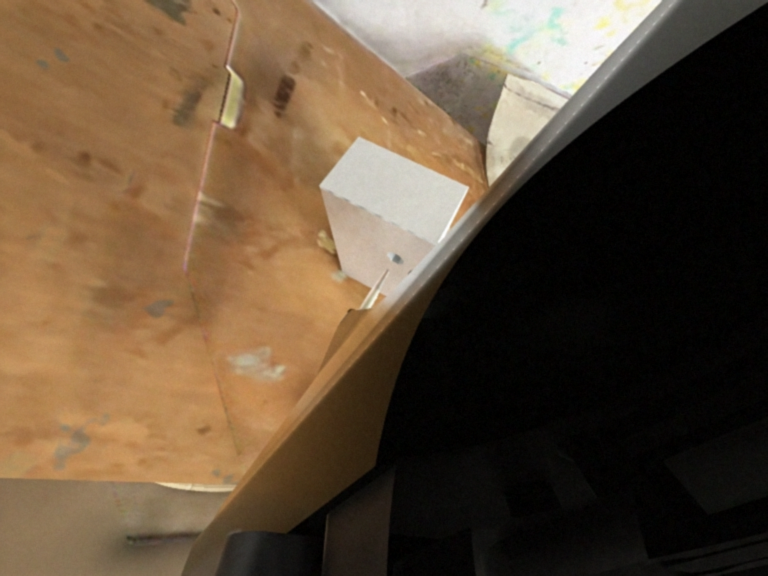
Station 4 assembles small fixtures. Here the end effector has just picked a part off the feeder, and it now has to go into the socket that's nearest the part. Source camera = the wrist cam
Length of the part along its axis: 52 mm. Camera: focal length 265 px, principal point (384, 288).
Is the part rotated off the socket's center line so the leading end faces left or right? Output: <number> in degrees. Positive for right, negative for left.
-0.2

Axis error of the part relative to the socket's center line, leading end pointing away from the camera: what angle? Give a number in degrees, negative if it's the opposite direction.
2.6

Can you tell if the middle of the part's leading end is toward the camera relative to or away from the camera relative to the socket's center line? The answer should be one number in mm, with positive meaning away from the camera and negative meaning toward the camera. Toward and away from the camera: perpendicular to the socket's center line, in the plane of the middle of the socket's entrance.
-1.6

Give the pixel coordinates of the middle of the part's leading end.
(388, 269)

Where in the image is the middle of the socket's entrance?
(395, 258)

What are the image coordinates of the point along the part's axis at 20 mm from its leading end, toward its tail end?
(367, 303)

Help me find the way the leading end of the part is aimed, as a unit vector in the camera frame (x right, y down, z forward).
[0.47, -0.81, 0.36]

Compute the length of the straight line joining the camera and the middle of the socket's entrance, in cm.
13.2 cm

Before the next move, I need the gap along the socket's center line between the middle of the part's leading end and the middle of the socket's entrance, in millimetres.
7.4 mm

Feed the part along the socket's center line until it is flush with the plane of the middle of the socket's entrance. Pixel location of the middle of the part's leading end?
(395, 257)

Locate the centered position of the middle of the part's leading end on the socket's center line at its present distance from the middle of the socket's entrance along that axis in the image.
(388, 270)
